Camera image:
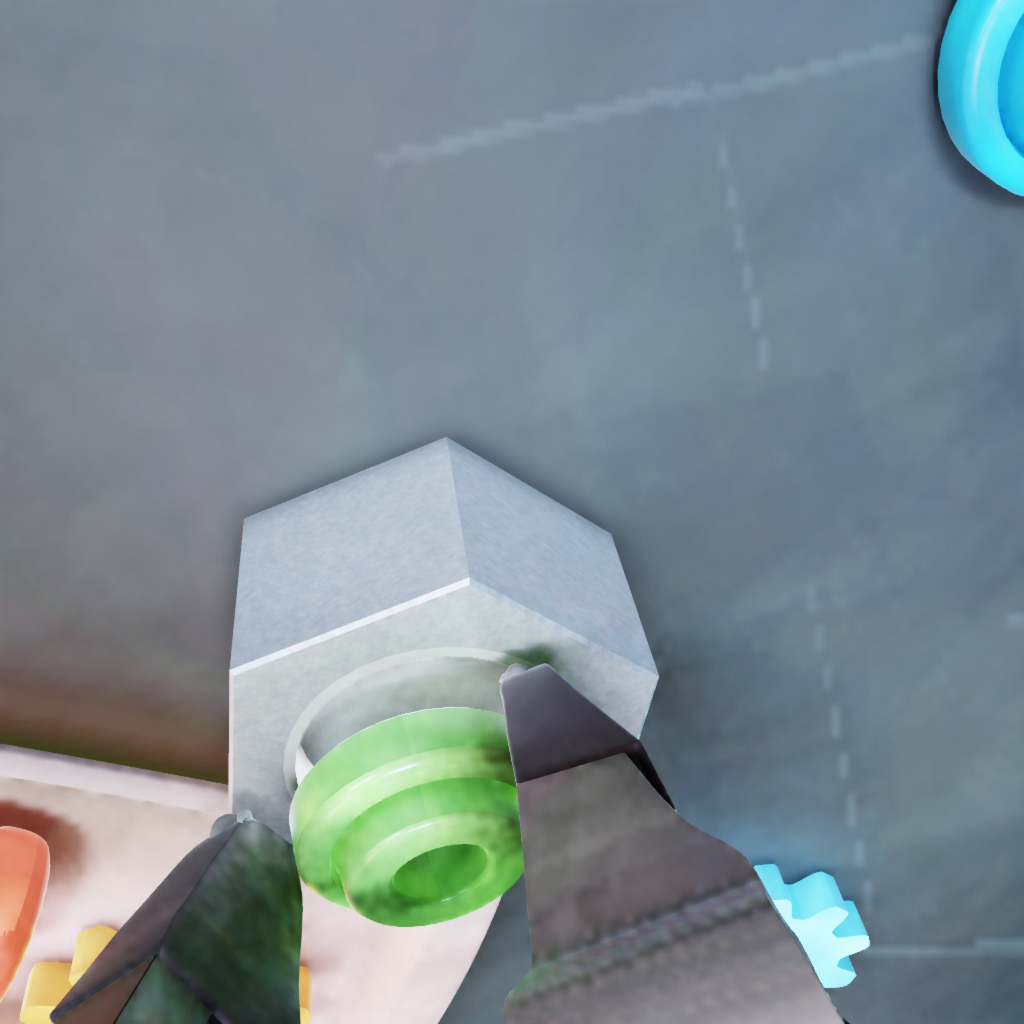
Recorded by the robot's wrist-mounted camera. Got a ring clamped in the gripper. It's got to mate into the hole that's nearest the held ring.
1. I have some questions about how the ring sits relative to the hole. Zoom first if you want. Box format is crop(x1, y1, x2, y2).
crop(30, 444, 610, 1024)
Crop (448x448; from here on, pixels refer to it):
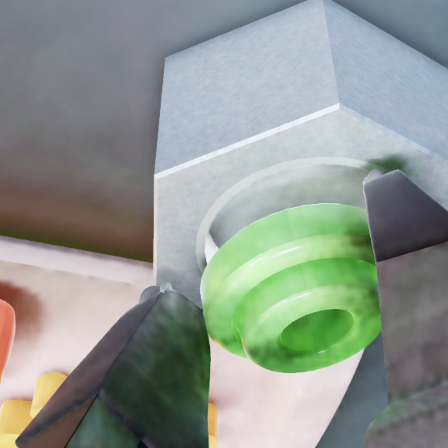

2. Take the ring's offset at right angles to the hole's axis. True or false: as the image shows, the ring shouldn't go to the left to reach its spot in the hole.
True

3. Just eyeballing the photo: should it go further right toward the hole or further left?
It should go further right.

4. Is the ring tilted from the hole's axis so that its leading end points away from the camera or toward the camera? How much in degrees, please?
5.5 deg toward

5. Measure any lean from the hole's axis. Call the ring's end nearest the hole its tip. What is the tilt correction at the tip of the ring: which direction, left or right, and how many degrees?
Right, 8.3°

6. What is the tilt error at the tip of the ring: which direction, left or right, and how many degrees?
Left, 8.3°
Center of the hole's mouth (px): [315, 244]
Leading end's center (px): [300, 266]
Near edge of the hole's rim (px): [308, 164]
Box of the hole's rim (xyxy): [204, 164, 424, 314]
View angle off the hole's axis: 49.6 deg
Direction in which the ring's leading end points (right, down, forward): [-0.28, -0.65, 0.71]
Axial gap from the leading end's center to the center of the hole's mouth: 4.3 mm
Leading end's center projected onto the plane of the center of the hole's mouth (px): [298, 246]
